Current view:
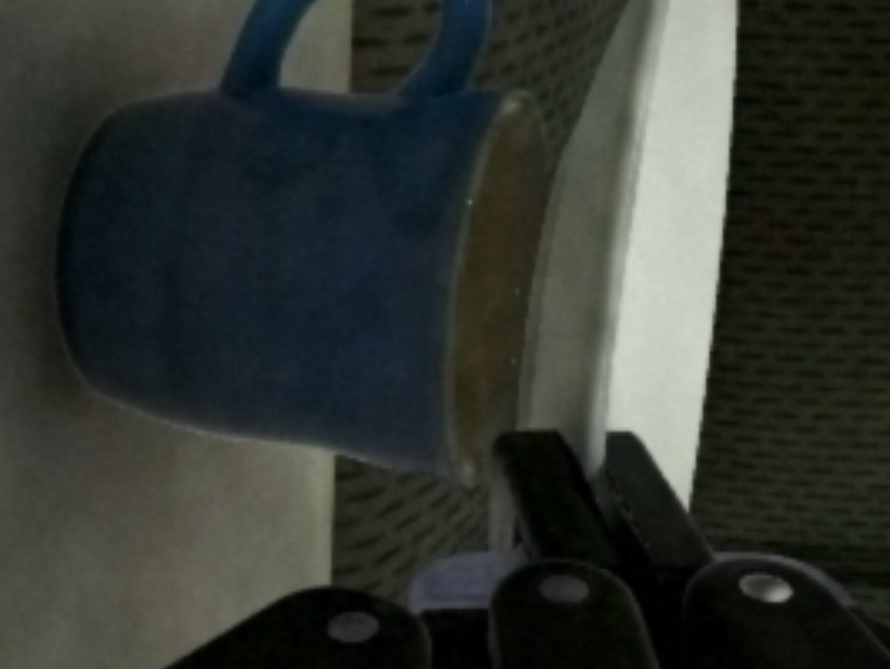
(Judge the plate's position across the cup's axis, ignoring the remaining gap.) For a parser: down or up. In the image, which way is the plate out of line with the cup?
down
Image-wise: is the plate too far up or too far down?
Too far down
